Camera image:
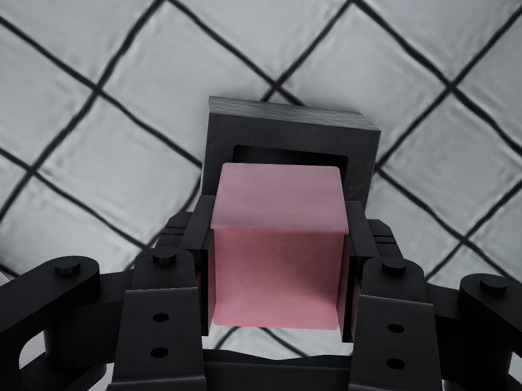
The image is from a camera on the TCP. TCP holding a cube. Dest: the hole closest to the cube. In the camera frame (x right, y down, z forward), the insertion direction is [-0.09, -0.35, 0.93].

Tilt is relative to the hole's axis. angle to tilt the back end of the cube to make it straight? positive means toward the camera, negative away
+8.1°
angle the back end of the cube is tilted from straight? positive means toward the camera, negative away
-8.1°
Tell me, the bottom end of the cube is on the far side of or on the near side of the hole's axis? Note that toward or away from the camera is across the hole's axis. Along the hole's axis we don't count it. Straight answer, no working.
Near side
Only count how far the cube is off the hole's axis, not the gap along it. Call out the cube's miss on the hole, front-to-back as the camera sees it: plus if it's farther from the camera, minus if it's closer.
-3.0 mm
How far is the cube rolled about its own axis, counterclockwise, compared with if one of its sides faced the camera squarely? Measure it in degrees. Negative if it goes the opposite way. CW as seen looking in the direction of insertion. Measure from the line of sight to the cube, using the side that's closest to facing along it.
-0.7
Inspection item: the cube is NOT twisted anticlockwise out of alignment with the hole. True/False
False
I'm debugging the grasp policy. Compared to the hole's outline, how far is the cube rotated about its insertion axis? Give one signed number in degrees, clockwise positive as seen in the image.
-6.6°
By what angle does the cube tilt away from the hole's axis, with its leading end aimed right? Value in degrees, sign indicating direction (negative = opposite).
10.0
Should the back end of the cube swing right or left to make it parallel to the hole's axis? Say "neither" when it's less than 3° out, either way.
Right
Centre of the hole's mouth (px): [284, 203]
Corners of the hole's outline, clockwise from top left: [234, 144], [349, 156], [330, 257], [221, 248]
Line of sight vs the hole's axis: 22.3°
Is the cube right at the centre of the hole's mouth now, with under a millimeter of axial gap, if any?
No
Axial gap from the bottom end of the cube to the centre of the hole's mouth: 11.6 mm
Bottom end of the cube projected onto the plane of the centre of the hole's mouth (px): [274, 197]
